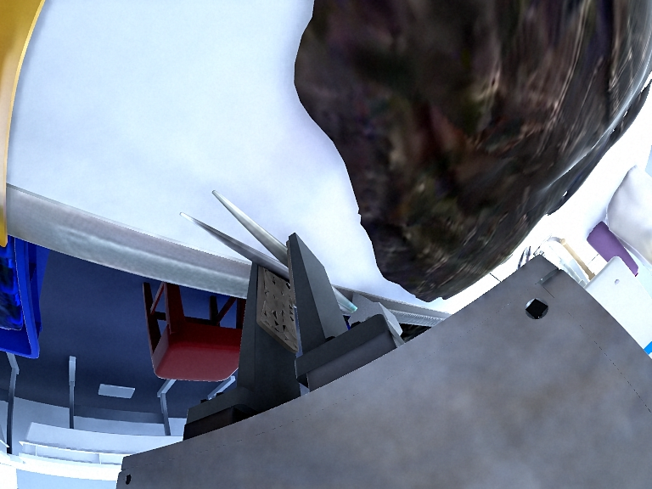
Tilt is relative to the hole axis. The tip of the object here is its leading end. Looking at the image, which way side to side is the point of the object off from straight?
Left

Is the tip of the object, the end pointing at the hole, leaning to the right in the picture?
No

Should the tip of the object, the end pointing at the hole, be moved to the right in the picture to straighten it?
Yes

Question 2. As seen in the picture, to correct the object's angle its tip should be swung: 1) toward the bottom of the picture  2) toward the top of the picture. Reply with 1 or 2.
1

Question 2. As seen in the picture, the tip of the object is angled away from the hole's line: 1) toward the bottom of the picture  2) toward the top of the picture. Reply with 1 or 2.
2
